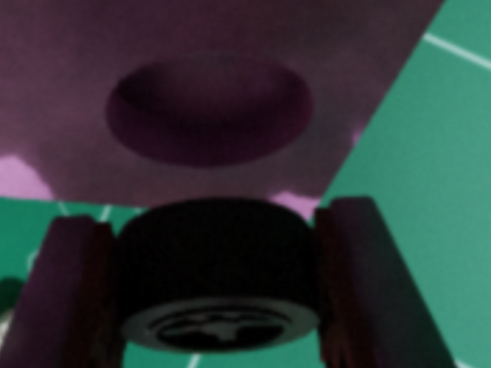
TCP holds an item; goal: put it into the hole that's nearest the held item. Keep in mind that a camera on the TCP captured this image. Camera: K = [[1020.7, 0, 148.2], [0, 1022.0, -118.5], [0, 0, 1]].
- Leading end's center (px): [213, 233]
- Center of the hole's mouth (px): [209, 113]
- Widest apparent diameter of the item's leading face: 198 px
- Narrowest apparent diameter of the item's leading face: 71 px
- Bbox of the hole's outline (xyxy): [104, 50, 314, 167]
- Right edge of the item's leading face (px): [312, 227]
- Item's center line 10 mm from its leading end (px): [218, 318]
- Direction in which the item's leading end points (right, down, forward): [-0.03, -0.78, 0.63]
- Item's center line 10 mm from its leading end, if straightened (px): [218, 315]
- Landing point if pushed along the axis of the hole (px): [207, 142]
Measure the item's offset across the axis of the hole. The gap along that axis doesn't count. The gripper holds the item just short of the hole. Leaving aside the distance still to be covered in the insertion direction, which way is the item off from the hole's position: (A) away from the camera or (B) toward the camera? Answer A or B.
A
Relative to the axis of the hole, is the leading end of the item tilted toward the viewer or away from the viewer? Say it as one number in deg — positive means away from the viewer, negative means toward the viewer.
-7
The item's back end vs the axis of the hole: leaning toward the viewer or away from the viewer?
Away
